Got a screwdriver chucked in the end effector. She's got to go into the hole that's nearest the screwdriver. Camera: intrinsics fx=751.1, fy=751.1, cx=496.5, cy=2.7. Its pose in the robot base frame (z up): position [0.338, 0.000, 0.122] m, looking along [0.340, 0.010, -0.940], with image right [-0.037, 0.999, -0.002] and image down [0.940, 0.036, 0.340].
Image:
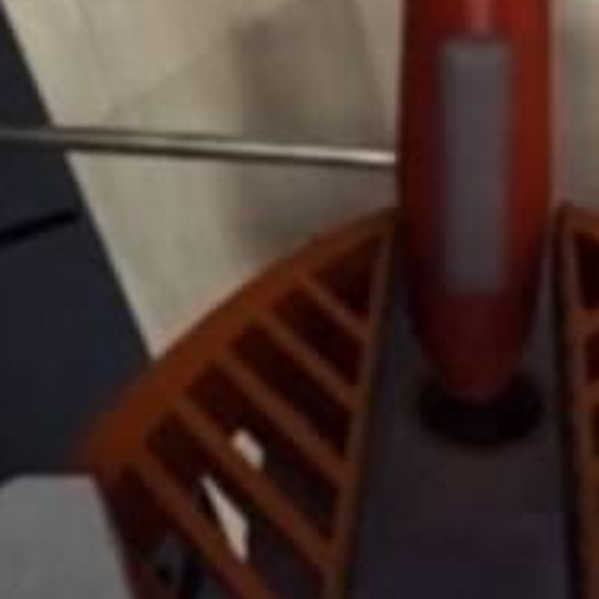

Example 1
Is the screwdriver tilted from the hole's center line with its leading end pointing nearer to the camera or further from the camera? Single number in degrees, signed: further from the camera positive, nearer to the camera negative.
-1

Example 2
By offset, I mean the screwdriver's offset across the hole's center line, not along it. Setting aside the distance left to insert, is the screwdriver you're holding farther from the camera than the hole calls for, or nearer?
Nearer

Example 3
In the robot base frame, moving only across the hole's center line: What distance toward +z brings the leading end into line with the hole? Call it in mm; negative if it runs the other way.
-9

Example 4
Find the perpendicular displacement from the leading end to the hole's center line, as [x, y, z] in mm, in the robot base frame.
[0.0, 1.6, -8.7]

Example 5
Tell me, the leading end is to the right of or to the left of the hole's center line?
left

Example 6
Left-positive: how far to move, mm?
-2 mm

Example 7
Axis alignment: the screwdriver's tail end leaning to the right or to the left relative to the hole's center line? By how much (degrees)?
left, 1°

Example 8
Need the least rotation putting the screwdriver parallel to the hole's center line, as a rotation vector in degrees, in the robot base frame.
[0, 1, -1]

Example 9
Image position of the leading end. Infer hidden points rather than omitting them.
(472, 384)

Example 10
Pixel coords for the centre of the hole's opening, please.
(480, 403)

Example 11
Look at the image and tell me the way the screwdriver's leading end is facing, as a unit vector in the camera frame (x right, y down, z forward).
[-0.02, 0.95, 0.32]

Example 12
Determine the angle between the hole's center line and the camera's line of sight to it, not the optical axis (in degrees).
42°

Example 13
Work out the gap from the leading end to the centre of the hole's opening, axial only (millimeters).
14 mm

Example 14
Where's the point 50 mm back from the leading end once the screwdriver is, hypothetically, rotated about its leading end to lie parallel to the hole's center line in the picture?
(480, 129)

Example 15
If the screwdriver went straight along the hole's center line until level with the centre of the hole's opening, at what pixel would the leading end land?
(469, 444)
